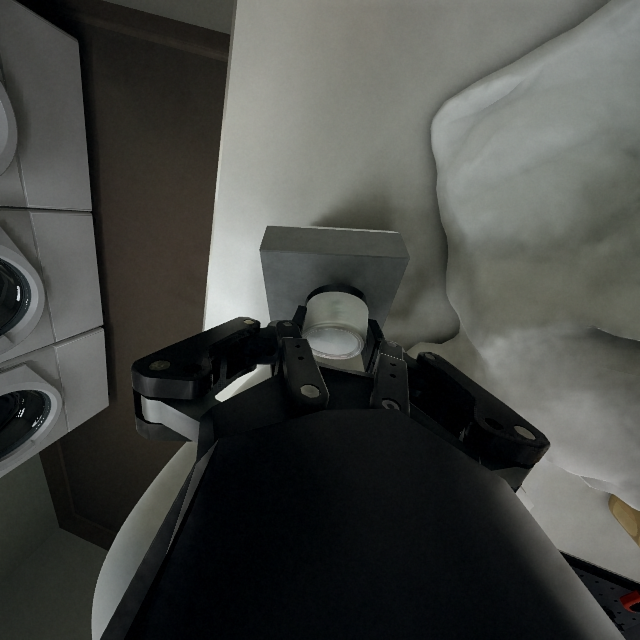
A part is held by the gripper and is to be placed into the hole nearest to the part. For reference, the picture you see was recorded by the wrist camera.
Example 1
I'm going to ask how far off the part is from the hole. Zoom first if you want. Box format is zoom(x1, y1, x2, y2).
zoom(270, 260, 410, 400)
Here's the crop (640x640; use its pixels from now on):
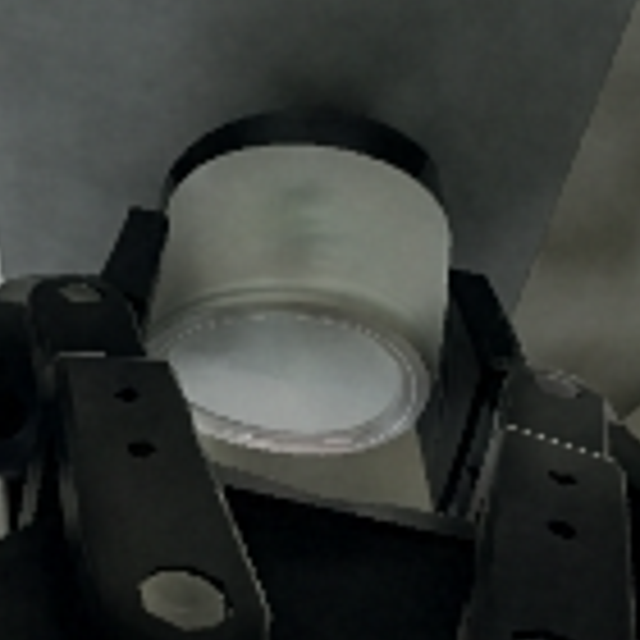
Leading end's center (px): (305, 240)
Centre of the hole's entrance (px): (300, 218)
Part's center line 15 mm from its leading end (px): (296, 319)
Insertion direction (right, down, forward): [0.01, -0.75, 0.66]
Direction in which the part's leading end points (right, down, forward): [0.13, -0.79, 0.59]
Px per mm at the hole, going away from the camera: 4.4
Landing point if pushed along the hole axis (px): (304, 220)
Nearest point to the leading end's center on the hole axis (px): (301, 239)

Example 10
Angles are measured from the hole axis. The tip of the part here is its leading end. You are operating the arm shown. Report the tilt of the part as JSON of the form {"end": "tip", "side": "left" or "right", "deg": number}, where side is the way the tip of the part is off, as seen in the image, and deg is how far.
{"end": "tip", "side": "right", "deg": 7}
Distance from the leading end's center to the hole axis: 0.8 mm
